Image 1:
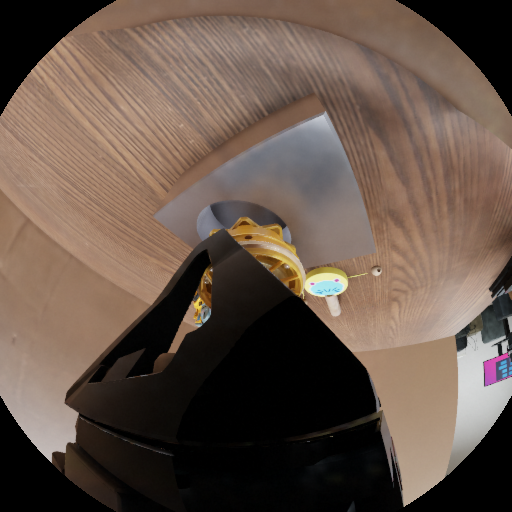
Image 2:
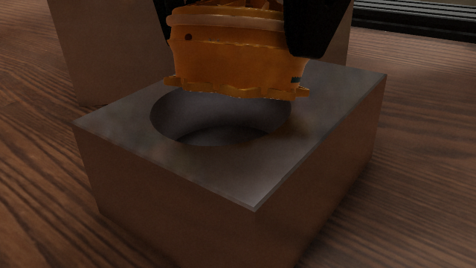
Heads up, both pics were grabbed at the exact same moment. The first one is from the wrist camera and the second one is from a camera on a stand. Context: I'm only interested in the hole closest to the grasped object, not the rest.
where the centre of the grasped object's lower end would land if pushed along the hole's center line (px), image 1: (251, 244)
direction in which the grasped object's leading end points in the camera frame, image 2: [-0.08, 0.97, 0.24]
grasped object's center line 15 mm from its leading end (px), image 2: (240, 46)
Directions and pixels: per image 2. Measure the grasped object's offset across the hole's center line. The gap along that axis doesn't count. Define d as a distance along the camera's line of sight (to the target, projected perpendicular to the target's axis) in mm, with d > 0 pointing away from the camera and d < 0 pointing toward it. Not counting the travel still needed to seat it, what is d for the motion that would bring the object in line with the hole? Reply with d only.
4
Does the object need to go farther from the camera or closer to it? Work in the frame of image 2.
Farther from the camera, by 4 mm.
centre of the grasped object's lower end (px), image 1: (248, 257)
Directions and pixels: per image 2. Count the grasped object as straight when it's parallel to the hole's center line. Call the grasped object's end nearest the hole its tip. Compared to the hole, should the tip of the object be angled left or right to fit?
Right.
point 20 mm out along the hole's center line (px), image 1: (234, 268)
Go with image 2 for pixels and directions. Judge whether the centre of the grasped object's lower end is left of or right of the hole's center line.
right
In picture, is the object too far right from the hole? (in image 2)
Yes
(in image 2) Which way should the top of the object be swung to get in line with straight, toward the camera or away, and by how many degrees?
Toward the camera, 17°
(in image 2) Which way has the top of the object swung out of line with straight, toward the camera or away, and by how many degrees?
Away from the camera, 17°
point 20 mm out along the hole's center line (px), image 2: (216, 56)
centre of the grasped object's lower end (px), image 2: (236, 89)
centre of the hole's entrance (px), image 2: (220, 107)
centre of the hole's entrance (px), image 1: (242, 237)
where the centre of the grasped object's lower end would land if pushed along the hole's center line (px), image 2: (237, 110)
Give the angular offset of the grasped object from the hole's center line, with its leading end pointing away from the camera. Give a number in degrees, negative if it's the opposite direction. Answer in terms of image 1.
17
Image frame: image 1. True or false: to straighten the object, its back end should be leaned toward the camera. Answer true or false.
false
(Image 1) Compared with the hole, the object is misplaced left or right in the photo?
Right
